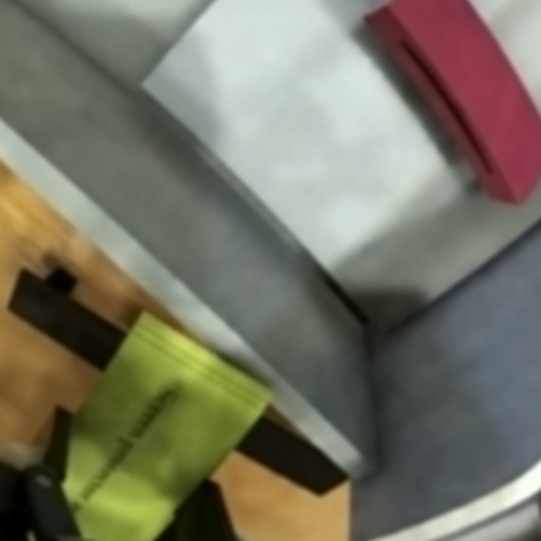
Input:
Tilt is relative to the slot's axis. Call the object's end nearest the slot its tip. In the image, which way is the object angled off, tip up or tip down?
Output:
Tip up
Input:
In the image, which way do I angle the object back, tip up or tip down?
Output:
Tip down
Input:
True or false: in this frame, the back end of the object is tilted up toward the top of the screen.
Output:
False
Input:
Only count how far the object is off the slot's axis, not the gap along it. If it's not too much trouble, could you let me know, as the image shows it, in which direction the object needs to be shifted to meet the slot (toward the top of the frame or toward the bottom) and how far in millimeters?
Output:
Toward the bottom of the frame, 0.9 mm
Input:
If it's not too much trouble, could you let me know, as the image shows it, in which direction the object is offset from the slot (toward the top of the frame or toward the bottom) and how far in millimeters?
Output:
Toward the top of the frame, 0.9 mm
